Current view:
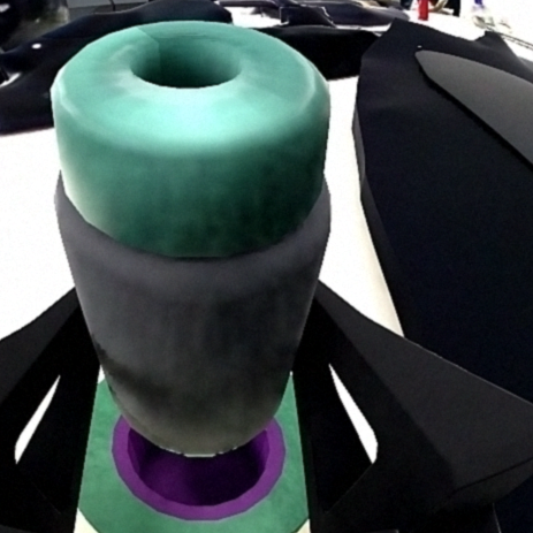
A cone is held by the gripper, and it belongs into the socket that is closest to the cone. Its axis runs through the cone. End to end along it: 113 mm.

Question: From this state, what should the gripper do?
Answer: Tilt the cone's upper end 11° away from the viewer, pivoting on its lower end. Move the cone 5.3 mm toward the viewer. Then slide it straight in.
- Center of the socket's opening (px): (197, 444)
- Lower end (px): (196, 388)
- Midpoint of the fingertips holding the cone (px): (195, 288)
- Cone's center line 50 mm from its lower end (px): (195, 311)
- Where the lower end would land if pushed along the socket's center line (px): (197, 432)
